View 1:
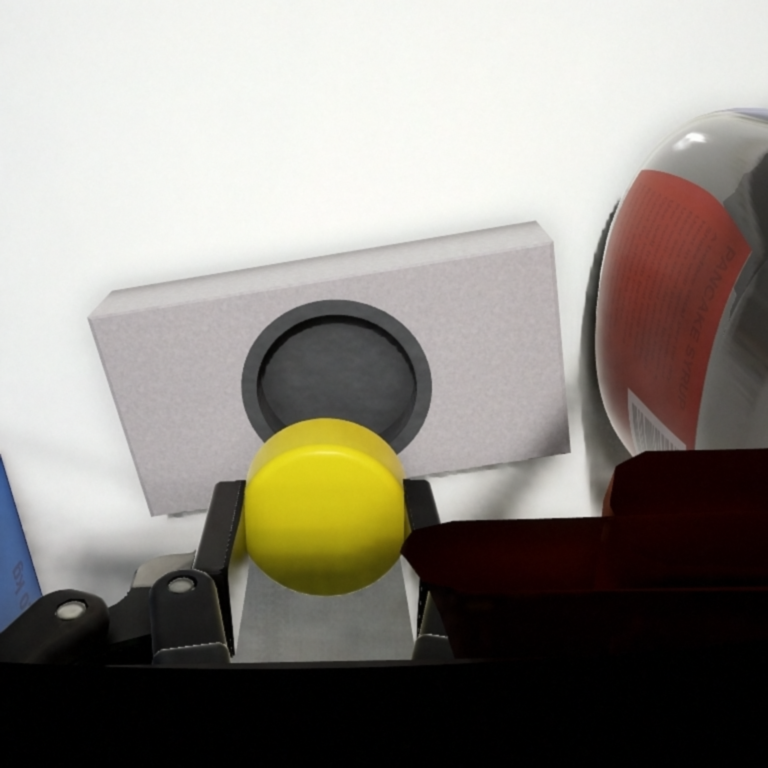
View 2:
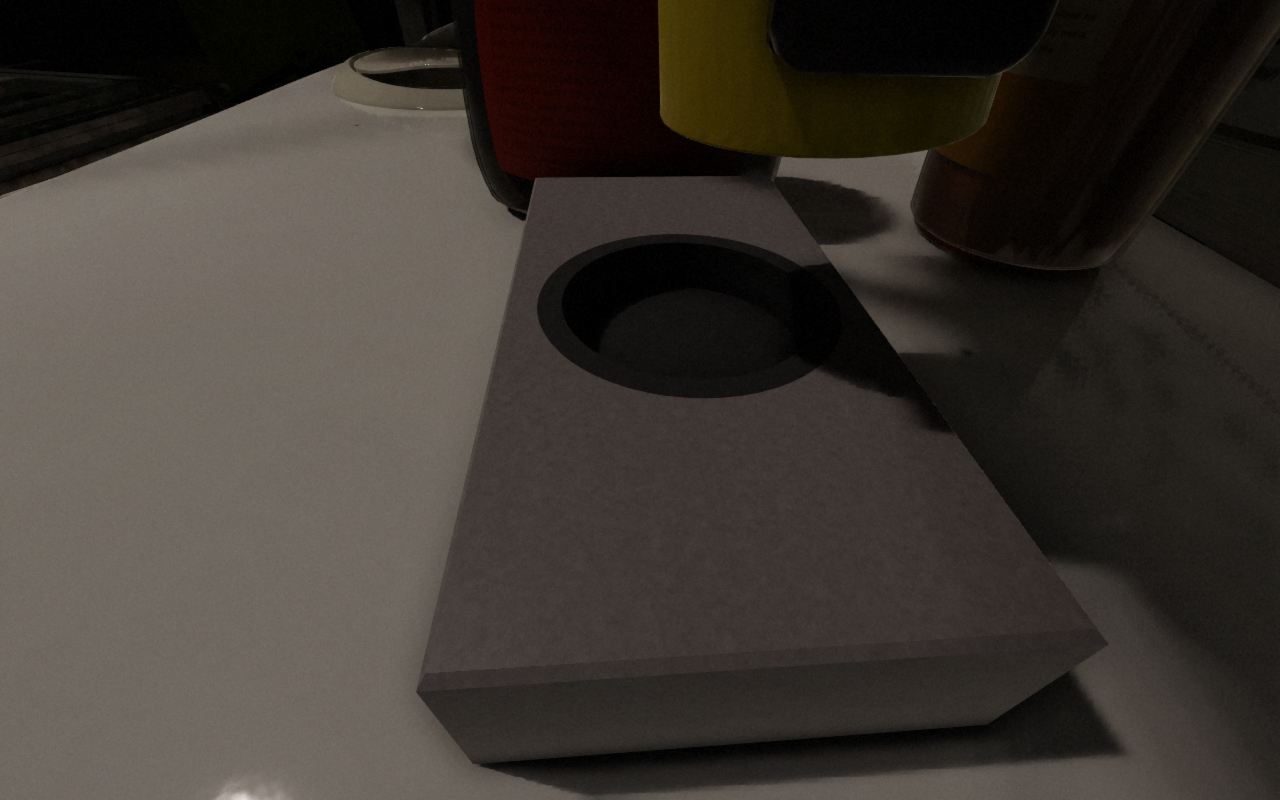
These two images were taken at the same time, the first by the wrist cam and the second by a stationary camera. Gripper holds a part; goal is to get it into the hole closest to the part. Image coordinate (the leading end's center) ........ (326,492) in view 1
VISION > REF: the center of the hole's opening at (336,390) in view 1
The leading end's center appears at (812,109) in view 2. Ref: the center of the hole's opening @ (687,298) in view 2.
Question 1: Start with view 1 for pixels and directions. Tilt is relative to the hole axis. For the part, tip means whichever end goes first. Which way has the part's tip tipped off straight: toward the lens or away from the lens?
Away from the lens, by 3.6°.
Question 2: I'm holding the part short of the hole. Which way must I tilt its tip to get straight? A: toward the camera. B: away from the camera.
A
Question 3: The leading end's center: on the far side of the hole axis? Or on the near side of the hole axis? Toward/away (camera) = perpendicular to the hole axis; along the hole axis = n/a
far side
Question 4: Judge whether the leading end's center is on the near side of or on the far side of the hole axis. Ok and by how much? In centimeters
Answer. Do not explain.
far side, 1.41 cm
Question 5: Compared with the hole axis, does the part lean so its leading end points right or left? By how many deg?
right, 0.9°
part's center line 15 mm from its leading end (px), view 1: (323,523)
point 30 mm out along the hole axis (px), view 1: (333,441)
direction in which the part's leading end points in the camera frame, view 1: [-0.01, -0.34, 0.94]
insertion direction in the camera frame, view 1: [-0.02, -0.40, 0.92]
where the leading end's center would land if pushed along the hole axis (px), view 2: (769,309)
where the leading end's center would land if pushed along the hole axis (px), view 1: (331,436)
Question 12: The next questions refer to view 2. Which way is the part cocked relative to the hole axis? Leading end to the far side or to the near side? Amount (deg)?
far side, 1.0°
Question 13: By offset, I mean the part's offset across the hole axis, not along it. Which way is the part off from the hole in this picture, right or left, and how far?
Right, 14.1 mm
